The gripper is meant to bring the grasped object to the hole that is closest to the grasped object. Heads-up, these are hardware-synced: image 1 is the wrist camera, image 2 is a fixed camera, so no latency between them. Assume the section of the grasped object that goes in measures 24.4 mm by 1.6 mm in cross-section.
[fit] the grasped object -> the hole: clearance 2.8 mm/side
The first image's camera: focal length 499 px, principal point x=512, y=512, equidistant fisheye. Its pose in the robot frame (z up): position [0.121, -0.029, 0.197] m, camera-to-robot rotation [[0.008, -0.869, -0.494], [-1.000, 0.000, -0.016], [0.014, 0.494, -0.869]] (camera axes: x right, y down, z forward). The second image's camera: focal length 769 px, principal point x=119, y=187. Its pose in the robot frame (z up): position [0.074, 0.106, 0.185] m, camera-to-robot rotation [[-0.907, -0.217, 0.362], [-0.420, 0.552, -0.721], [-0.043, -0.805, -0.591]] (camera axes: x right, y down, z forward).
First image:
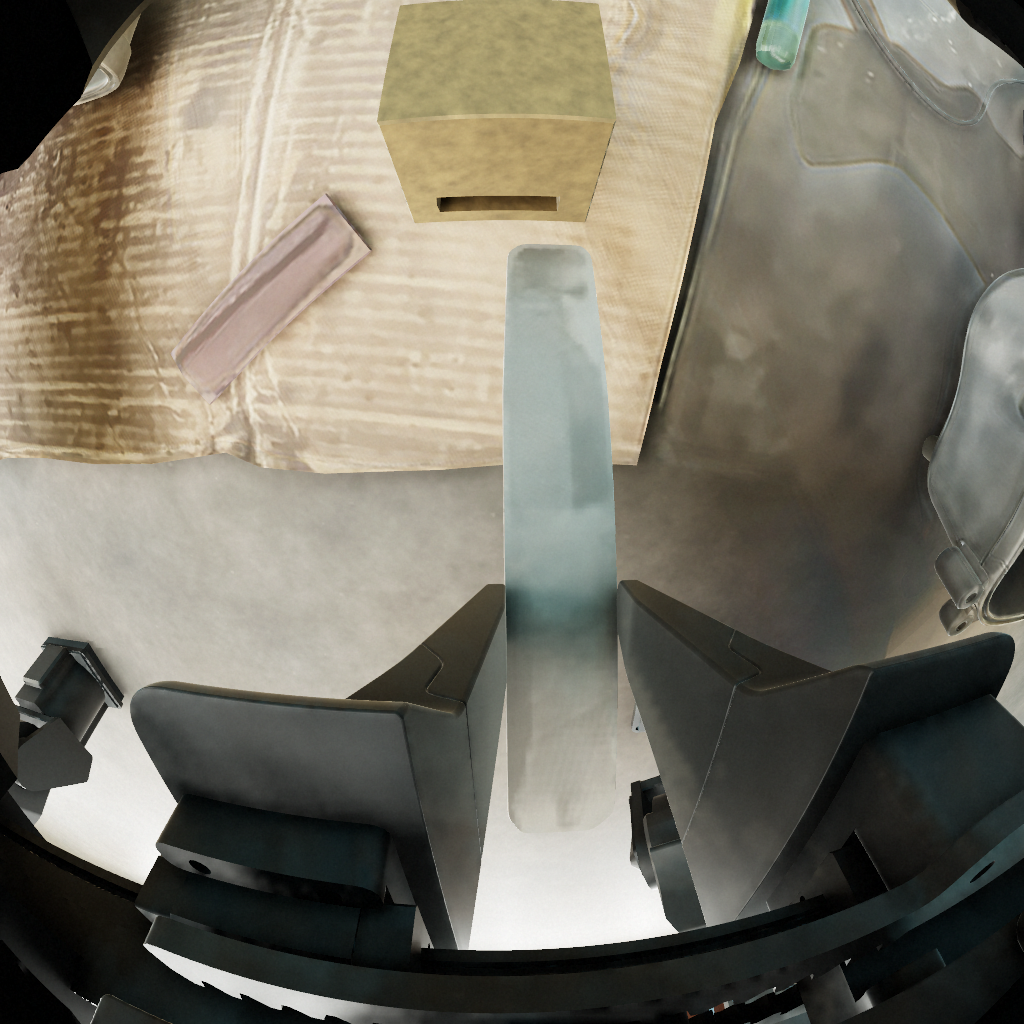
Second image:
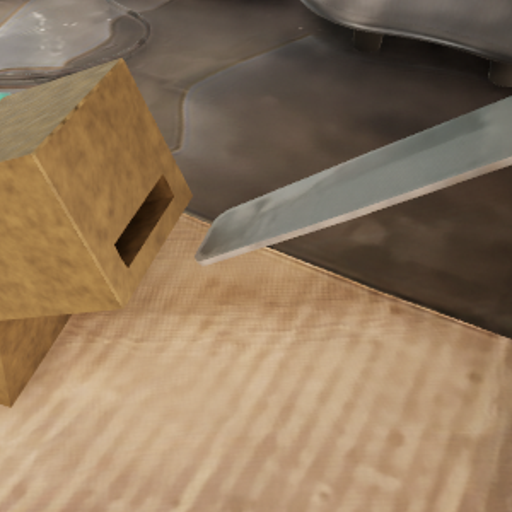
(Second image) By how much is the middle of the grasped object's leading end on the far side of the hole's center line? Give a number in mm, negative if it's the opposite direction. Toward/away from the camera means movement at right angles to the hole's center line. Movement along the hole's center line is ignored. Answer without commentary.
21

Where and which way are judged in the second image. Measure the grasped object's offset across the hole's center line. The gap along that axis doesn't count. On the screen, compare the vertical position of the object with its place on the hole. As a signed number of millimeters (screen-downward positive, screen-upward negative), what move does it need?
-8 mm

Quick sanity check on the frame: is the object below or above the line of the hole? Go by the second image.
Below

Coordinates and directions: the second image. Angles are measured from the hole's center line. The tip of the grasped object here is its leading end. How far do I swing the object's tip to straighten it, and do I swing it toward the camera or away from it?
6°, toward the camera

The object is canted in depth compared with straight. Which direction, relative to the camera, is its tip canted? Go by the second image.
Away from the camera

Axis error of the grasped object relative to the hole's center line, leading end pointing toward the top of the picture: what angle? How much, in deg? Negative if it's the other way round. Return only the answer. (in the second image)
-10

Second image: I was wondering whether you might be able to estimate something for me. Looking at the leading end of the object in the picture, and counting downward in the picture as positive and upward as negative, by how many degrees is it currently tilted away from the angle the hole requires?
+10°

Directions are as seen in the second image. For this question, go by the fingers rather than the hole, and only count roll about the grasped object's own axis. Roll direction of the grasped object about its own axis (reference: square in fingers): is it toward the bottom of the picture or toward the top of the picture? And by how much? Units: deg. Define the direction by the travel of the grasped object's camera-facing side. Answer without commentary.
up, 1°
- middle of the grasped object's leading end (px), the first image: x=549, y=245
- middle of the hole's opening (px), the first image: x=498, y=203
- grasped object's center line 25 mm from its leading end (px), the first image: x=554, y=320
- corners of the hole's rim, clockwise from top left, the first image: x=435, y=197, x=560, y=196, x=558, y=211, x=438, y=212
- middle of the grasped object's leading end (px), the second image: x=205, y=240
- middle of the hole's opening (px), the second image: x=146, y=219
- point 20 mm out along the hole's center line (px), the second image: x=217, y=206
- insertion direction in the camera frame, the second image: [-0.79, 0.17, 0.59]
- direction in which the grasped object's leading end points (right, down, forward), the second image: [-0.69, 0.33, 0.64]
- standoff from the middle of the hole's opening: 3 mm
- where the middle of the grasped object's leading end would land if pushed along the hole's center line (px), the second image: x=196, y=241
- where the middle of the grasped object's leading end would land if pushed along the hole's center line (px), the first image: x=549, y=236

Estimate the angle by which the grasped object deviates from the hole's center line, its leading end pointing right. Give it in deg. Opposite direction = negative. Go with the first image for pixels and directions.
-1
